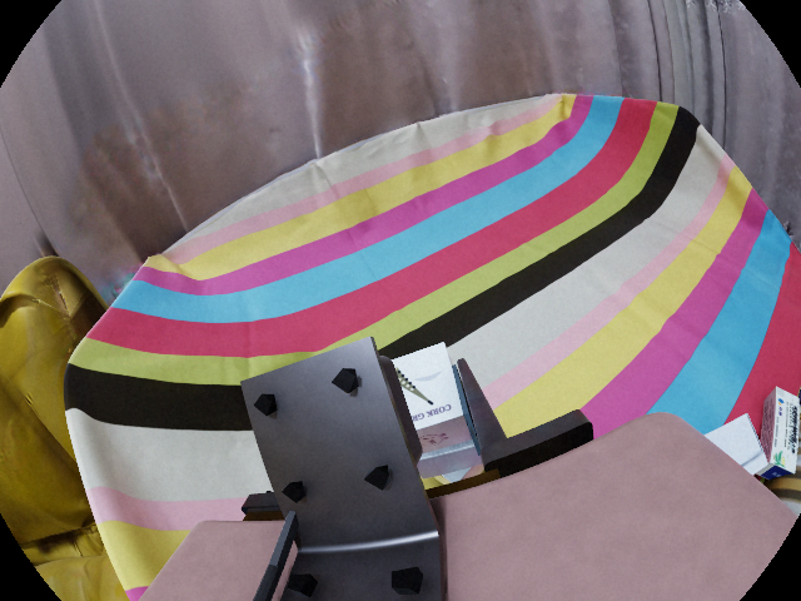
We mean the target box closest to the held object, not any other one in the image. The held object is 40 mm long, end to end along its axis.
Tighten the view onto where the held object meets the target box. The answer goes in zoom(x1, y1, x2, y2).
zoom(330, 310, 520, 500)
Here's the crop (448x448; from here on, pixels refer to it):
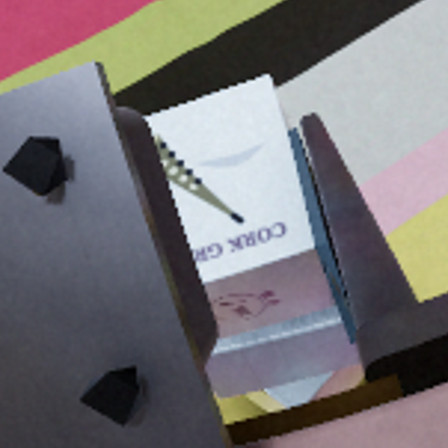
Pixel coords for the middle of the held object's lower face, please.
[247, 251]
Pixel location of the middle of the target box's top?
[252, 258]
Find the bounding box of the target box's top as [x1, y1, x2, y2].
[163, 165, 356, 360]
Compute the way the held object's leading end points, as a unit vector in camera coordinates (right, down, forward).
[0.33, 0.63, 0.70]
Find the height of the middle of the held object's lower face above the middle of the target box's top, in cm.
0.52 cm
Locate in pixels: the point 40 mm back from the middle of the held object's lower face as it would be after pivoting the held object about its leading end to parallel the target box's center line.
[208, 155]
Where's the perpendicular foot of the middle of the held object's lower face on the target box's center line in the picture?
[248, 249]
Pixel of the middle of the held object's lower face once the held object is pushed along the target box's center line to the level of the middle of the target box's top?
[251, 261]
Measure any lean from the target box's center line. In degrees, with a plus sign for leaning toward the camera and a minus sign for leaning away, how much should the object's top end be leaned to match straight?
-7°
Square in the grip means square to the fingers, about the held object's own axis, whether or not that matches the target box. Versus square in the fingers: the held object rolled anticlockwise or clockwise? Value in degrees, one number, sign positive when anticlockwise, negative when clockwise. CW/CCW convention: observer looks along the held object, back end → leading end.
0
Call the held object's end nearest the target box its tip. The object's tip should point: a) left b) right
a
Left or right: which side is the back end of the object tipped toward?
Left
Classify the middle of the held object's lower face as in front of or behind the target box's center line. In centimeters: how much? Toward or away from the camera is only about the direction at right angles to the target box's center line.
In front, 0.05 cm
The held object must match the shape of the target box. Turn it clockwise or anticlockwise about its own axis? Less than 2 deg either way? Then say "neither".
neither
